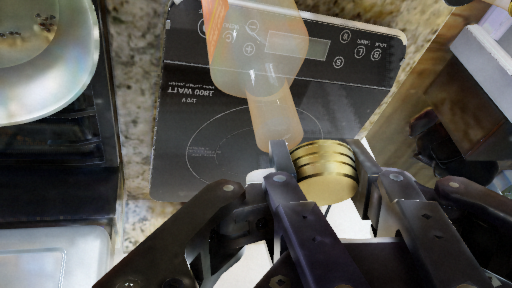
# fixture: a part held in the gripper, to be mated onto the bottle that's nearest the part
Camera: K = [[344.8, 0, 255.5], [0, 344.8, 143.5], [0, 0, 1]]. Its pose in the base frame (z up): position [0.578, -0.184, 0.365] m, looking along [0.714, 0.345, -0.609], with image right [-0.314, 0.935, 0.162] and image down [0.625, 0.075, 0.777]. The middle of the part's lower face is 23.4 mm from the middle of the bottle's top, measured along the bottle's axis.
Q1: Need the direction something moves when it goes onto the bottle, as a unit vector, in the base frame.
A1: [0.00, 0.00, -1.00]
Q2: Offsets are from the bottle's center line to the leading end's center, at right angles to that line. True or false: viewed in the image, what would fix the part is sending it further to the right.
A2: False
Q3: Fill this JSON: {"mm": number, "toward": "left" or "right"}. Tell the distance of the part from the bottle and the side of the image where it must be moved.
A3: {"mm": 14.8, "toward": "left"}
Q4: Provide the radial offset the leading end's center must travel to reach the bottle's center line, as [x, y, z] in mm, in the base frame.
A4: [14.7, -7.9, 0.0]
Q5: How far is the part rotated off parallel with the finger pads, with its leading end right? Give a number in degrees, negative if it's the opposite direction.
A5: 0
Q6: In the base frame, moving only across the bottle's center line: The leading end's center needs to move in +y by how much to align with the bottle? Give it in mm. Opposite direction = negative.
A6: -7.9
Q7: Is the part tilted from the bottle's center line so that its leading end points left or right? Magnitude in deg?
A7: Right, 8°
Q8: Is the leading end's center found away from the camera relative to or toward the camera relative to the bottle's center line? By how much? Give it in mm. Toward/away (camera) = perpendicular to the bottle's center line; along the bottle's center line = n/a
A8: Toward, 7.8 mm
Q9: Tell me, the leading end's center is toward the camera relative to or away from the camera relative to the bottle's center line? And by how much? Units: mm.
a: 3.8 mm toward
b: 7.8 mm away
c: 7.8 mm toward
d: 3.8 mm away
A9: c
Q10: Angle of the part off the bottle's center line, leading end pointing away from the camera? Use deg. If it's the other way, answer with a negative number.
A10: -1
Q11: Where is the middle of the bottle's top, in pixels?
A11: (280, 138)
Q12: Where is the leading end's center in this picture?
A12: (318, 158)
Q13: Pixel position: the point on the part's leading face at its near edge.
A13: (313, 140)
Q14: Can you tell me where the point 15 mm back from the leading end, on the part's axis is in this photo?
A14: (322, 188)
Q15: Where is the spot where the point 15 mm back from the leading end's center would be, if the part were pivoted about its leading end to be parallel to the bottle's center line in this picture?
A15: (327, 187)
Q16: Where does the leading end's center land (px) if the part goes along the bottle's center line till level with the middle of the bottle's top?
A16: (305, 120)
